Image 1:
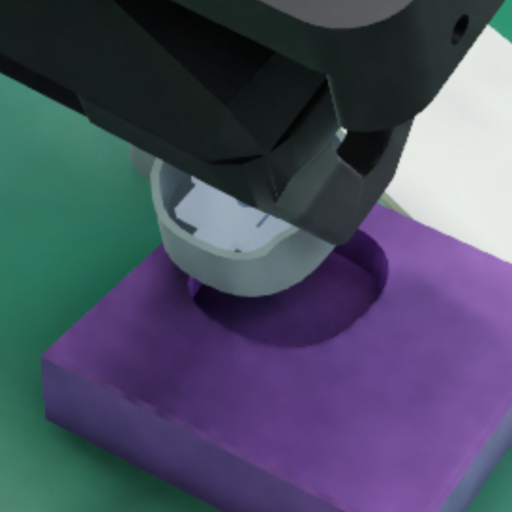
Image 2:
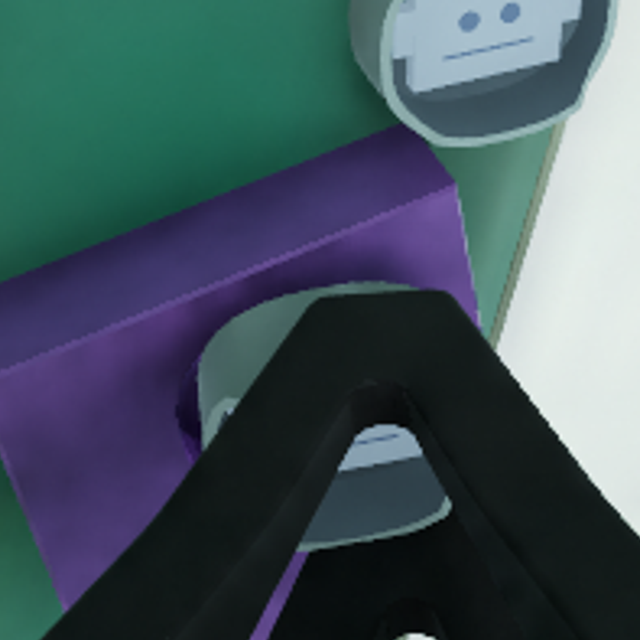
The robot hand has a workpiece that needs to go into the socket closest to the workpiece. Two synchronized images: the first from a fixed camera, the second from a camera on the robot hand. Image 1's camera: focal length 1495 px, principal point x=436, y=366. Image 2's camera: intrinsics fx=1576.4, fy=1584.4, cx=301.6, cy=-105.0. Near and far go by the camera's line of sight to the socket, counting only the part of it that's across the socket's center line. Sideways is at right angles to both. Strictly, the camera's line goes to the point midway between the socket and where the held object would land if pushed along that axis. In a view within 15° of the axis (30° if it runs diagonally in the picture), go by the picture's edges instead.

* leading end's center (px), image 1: x=260, y=215
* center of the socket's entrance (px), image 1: x=290, y=273
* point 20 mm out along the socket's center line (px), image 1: x=299, y=167
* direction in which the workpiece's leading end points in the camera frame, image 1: [-0.01, 0.53, 0.85]
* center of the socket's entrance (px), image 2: x=305, y=388
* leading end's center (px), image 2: x=332, y=372
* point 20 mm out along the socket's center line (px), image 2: x=374, y=521
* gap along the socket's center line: 6.0 mm
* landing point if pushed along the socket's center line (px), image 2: x=313, y=336
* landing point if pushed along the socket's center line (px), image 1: x=258, y=246

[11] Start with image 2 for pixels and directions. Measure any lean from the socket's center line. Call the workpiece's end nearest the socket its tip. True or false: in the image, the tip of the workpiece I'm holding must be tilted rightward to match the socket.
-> False

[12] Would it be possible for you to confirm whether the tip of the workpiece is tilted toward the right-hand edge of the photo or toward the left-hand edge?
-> It is tilted toward the right-hand edge.

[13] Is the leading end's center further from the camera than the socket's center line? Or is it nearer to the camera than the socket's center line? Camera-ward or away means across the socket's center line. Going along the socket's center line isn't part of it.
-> nearer

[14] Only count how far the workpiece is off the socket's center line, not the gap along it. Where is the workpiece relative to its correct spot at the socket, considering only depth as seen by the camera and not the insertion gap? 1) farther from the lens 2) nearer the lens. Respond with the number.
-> 2
